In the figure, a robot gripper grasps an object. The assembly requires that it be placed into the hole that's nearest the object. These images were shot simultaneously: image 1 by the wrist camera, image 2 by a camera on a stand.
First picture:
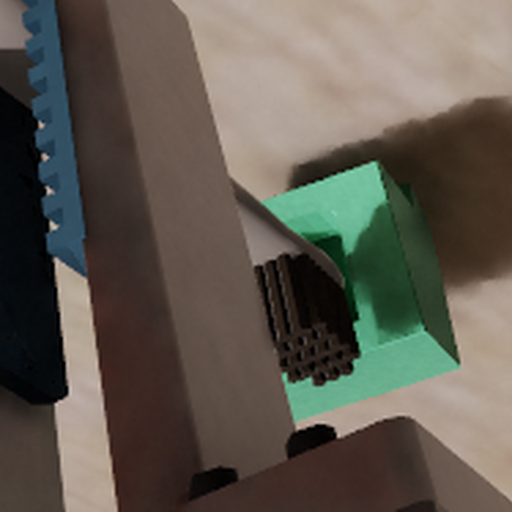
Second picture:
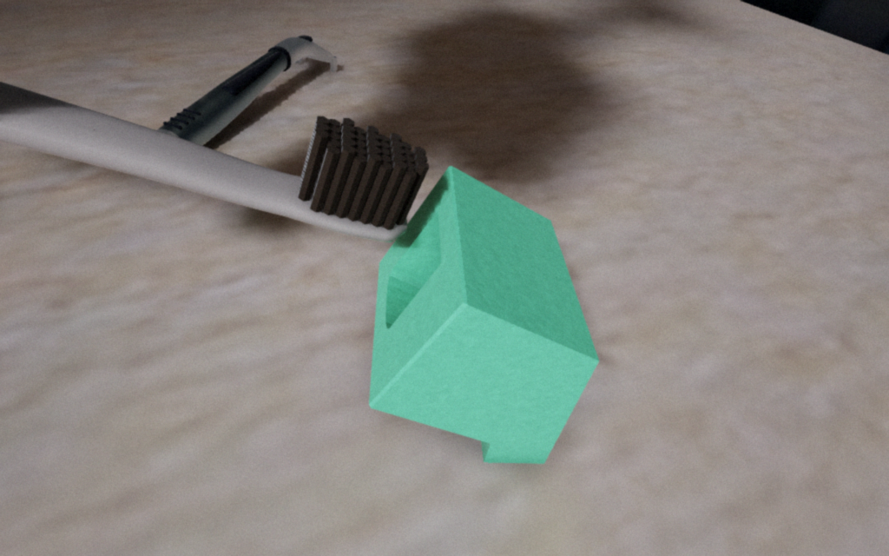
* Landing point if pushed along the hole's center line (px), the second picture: (447, 212)
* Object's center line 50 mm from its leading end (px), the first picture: (176, 203)
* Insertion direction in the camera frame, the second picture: [0.84, 0.37, 0.40]
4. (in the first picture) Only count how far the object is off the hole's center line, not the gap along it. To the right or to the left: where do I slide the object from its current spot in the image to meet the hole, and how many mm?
To the left, 7.0 mm
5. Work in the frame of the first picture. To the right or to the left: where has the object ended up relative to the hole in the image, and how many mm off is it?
To the right, 7.0 mm
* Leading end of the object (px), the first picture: (329, 336)
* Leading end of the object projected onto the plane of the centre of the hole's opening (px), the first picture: (340, 345)
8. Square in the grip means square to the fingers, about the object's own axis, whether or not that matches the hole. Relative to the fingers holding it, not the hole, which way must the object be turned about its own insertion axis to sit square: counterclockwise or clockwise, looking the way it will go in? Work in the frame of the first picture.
Counterclockwise
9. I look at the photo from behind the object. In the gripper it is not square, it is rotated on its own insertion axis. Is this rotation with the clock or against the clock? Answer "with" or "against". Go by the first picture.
with
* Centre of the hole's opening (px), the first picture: (301, 276)
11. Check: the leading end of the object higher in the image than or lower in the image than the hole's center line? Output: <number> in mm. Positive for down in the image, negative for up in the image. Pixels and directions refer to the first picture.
12.3
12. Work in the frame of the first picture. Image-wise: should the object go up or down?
Up
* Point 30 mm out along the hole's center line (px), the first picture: (240, 223)
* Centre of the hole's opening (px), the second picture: (411, 271)
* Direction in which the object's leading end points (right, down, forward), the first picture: [0.42, 0.54, 0.73]
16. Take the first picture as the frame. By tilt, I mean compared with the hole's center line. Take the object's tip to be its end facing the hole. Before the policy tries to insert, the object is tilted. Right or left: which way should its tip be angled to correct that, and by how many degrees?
Left, 7.3 degrees
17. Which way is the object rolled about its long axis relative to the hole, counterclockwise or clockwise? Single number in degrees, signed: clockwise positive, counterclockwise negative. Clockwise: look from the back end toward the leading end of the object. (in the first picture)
-1.5
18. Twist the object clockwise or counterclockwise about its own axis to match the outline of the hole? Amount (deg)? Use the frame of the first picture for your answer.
Clockwise, 1.5 deg
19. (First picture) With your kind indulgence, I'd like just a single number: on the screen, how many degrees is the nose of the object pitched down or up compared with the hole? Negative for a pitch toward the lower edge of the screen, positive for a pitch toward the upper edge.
-8.0°
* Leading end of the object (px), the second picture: (417, 197)
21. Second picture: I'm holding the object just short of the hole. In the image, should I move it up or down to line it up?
down
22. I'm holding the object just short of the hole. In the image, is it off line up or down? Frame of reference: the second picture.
up
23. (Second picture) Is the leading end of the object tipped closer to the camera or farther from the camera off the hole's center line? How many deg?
Closer, 0.9 deg
